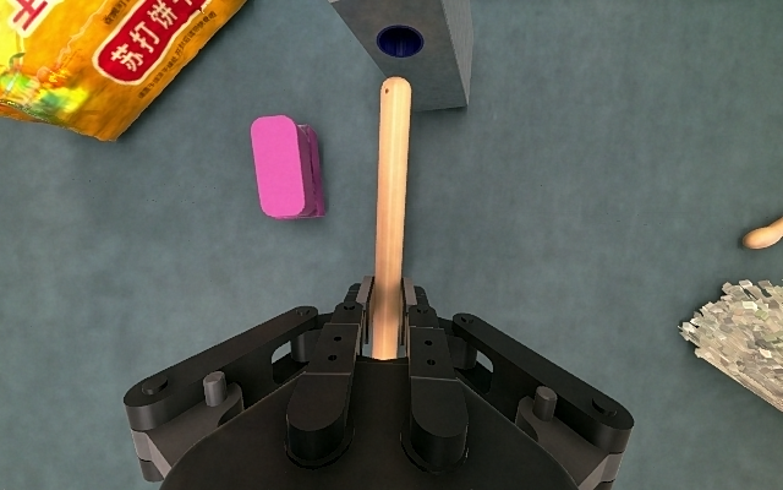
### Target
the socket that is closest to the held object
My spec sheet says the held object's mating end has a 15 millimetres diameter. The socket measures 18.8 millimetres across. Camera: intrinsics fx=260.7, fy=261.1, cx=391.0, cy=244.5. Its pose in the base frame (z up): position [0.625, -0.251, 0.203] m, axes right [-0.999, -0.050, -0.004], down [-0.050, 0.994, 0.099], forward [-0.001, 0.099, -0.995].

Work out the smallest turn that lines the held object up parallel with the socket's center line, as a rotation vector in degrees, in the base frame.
[7, 0, 0]
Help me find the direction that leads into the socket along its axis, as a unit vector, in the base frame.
[0.00, -1.00, 0.00]
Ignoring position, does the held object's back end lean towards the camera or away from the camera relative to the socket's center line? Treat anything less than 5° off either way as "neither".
Away
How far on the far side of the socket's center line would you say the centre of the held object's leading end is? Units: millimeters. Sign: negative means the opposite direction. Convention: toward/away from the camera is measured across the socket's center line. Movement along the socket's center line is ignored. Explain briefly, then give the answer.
Leading end at (396, 78), socket at (400, 42)
Gap along the axis ≈ 10.9 mm
Pushed straight in, it lands at (397, 55)
Its miss has a component of 12.5 px away from the camera
Scale that way ≈ 1.38 px/mm
Offset = 12.5 / 1.38 = 9.1 mm
So: 9.1
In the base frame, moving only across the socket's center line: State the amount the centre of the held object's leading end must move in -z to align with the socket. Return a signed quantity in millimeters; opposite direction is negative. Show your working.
Move right ≈ 0.7 mm, along [-1.00, 0.00, -0.01]
Move away from the camera ≈ -9.0 mm, along [0.01, 0.00, -1.00]
z: 0.7 × -0.01 + -9.0 × -1.0 = 9.0 mm
So: -9.0
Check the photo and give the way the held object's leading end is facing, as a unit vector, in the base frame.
[0.00, -0.99, 0.13]
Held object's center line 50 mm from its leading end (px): (392, 183)
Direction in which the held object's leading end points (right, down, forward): [0.05, -0.97, -0.23]
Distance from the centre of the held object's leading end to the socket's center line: 9.0 mm
